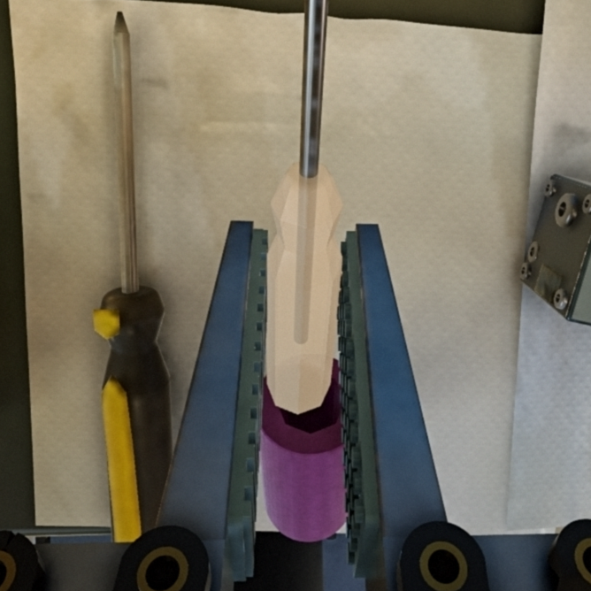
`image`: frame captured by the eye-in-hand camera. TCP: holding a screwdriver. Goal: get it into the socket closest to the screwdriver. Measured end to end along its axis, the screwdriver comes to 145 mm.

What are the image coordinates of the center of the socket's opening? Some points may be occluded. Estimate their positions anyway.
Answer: (310, 400)
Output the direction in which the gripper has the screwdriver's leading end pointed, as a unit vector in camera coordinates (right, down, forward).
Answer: [-0.08, 0.72, 0.69]
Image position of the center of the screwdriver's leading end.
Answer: (298, 388)
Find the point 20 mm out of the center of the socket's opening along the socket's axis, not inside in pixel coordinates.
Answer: (311, 359)
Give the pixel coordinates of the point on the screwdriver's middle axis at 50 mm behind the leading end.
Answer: (304, 260)
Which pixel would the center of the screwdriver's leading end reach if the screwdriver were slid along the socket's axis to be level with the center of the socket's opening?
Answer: (298, 402)
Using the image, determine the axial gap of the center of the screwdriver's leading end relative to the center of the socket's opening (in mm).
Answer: 7.4 mm
